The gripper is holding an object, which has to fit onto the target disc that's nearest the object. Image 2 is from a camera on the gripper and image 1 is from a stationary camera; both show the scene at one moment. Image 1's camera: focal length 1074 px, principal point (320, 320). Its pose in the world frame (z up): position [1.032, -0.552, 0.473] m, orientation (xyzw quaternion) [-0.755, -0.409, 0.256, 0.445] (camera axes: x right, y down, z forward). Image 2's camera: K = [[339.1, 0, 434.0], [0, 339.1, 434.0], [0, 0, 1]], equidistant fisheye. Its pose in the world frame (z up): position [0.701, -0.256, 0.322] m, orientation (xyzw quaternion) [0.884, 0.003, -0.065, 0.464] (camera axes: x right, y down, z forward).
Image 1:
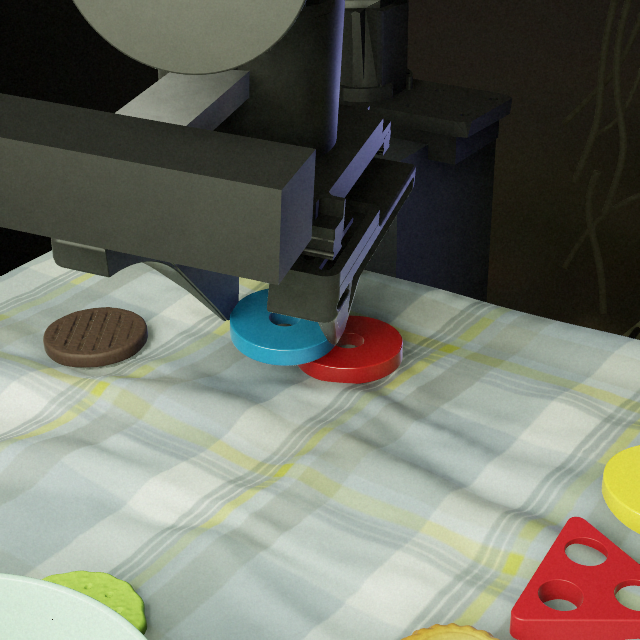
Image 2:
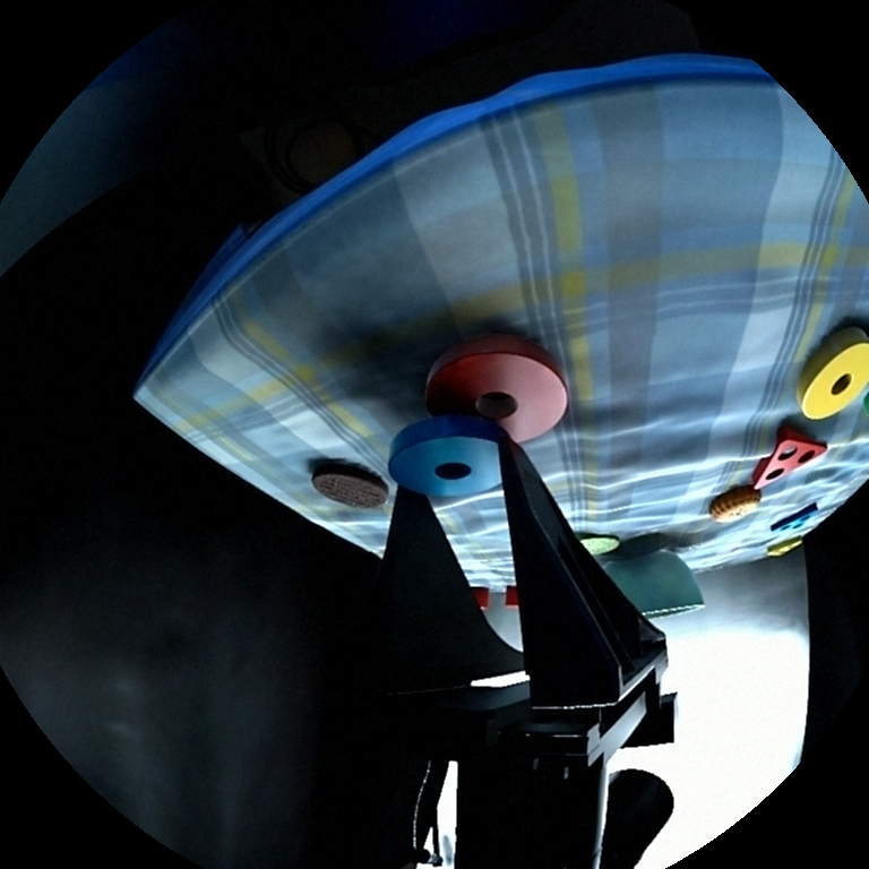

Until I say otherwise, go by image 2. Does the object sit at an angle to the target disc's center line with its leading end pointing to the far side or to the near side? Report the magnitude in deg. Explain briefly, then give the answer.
If it were straight, the object would be seen about 58° from end-on
It's seen about 59° from end-on
Its rear end leans 59 - 58 = 1° to the far side, so its leading end points to the near side
So: near side, 1°
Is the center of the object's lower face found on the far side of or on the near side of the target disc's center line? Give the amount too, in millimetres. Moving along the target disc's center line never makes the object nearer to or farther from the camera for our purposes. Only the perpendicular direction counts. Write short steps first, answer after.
Image 2: leading end at (451, 451), target disc at (496, 406)
Image 1: leading end at (284, 333), target disc at (348, 340)
Let g be the gap along the axis, d the offset away from image 2's camera, and s the offset to the right in image 2
s ≈ -14.2 mm
In image 2 it looks 16.5 mm out along the axis: 0.77 g + 0.64 d + 0.06 s = 16.5
In image 1 it looks 3.2 mm out along the axis: 0.87 g - 0.27 d - 0.41 s = 3.2
Solving: g = 3.9 mm, d = 22.4 mm
So: far side, 22.4 mm
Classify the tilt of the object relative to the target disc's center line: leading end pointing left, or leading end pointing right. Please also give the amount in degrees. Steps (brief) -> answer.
Leading end at (451, 451)
10 mm back along its center line: (452, 476)
If it were straight, that would be at (448, 475)
The difference has a component of 3.9 px right
At about 2.88 px/mm, that's 3.9 / 2.88 = 1.4 mm
Its rear end leans asin(1.4 / 10) = 8° that way, so its leading end points left
So: left, 8°
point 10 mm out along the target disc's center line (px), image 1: (348, 319)
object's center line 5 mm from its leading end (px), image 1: (284, 323)
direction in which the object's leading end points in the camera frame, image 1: [-0.03, 0.81, 0.58]
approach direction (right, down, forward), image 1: [0.02, 0.88, 0.47]
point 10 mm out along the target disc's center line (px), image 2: (496, 432)
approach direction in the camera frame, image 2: [0.12, -0.82, 0.56]
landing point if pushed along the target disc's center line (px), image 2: (452, 442)
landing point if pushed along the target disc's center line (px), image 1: (284, 341)
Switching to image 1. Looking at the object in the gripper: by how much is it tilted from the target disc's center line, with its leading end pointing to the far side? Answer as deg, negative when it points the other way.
7
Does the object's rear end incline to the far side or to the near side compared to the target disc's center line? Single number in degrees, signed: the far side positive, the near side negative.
-7
